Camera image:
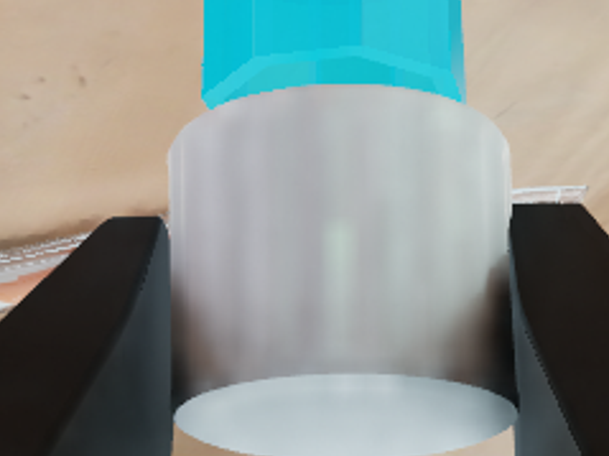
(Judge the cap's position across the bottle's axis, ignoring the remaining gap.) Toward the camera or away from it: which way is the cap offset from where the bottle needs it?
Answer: Away
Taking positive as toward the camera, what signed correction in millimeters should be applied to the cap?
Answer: +2.5 mm
